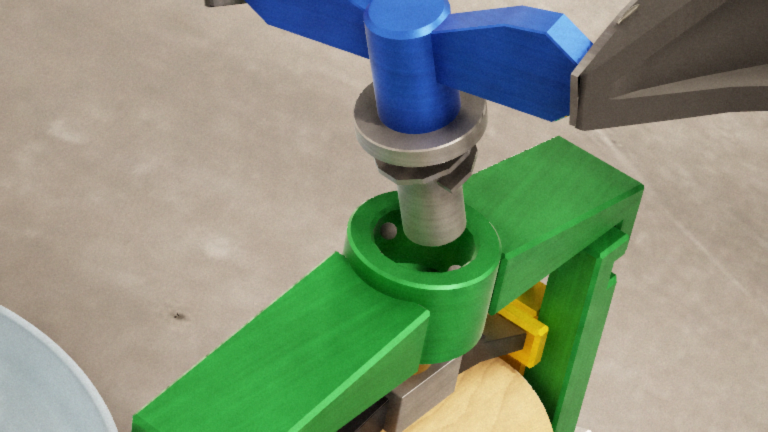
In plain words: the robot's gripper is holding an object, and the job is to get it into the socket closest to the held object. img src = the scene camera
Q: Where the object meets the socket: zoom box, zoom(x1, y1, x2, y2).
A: zoom(280, 40, 600, 360)
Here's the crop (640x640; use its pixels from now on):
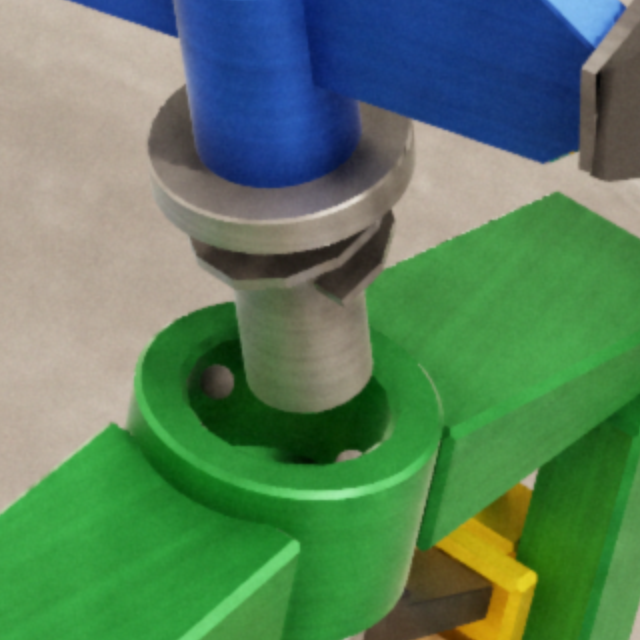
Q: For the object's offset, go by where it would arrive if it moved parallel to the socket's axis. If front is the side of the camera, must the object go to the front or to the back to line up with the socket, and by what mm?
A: To the back, 2.7 mm.
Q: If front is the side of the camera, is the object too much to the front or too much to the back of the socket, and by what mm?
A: Too much to the front, 2.7 mm.
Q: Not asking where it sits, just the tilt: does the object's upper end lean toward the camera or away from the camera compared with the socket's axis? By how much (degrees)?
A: 7° toward
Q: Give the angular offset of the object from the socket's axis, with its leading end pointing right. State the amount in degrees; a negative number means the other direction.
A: 14
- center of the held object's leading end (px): [310, 379]
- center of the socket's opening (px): [290, 393]
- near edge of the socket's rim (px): [277, 458]
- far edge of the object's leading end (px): [317, 336]
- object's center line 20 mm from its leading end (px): [289, 220]
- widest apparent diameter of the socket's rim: 210 px
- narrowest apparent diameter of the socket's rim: 128 px
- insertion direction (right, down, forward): [-0.14, 0.78, 0.61]
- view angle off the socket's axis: 52°
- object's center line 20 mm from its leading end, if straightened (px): [345, 209]
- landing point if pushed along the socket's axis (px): [303, 413]
